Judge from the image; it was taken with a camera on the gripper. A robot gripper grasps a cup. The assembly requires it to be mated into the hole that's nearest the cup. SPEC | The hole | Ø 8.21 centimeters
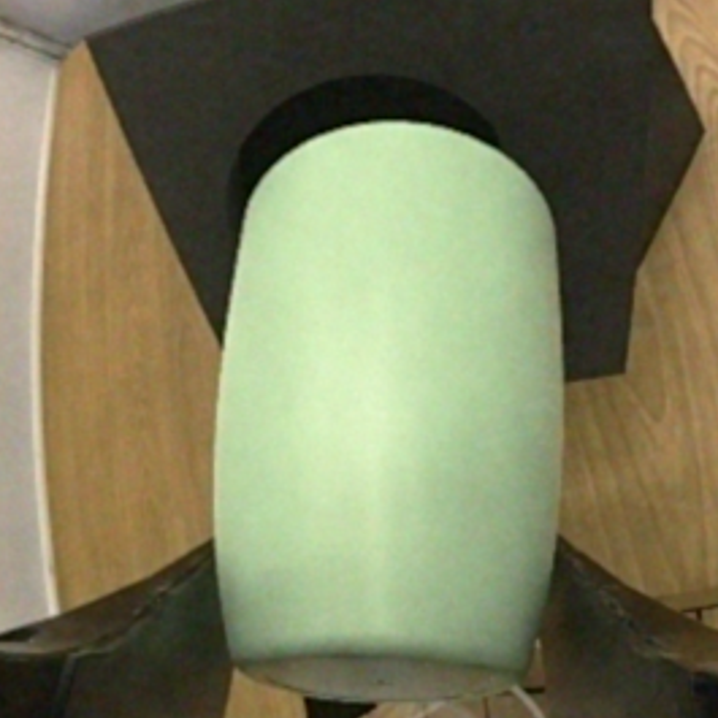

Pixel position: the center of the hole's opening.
(372,212)
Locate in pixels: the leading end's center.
(398,251)
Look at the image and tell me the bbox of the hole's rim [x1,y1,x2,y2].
[226, 74, 517, 322]
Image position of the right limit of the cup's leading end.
(555,252)
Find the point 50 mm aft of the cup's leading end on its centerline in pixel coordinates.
(389,419)
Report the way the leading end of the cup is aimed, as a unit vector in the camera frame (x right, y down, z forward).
[0.01, -0.88, 0.48]
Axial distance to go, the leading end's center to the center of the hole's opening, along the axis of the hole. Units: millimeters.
20.8 mm
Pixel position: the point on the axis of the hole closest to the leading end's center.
(375,255)
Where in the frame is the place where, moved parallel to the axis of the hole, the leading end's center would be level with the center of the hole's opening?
(393,208)
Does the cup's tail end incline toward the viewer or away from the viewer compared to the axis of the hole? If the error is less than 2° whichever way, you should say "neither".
away
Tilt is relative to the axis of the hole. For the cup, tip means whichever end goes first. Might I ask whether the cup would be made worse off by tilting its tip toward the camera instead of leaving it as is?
Yes
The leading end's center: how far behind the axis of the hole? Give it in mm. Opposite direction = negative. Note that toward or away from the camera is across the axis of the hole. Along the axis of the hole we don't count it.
-0.6
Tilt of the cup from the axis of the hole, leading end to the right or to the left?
right
